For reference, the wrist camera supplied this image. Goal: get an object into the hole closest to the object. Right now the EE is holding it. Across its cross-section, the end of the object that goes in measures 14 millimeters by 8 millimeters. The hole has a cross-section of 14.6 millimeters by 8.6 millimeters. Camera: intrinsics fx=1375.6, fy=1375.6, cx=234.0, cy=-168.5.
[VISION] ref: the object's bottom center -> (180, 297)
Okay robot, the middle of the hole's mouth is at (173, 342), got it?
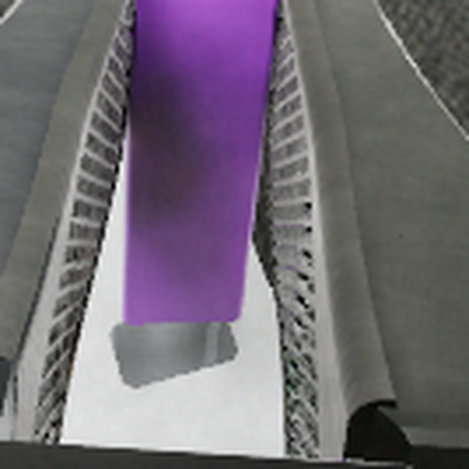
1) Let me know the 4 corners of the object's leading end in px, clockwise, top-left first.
(119, 269), (237, 267), (242, 326), (120, 329)
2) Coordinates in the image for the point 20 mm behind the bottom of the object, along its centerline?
(188, 186)
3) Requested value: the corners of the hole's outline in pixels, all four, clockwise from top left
(106, 326), (219, 295), (241, 358), (124, 391)
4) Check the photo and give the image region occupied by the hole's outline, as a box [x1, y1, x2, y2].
[106, 295, 241, 391]
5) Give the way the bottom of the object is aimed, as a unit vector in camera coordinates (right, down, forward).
[-0.07, 0.80, 0.59]
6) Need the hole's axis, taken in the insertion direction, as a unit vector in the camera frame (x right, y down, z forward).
[-0.07, 0.75, 0.66]
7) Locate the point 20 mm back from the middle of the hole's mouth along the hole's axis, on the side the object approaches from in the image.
(181, 252)
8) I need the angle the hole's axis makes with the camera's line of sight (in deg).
28°
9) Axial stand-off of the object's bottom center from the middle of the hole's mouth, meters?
0.0108 m
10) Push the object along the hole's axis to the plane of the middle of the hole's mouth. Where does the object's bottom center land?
(176, 344)
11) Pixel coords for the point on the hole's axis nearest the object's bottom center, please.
(177, 295)
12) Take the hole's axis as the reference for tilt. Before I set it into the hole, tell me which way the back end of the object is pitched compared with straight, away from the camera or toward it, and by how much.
Away from the camera by 5°
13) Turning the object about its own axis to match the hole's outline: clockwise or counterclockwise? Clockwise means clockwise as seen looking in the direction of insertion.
counterclockwise
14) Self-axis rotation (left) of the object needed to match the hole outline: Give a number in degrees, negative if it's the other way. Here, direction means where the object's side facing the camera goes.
-15
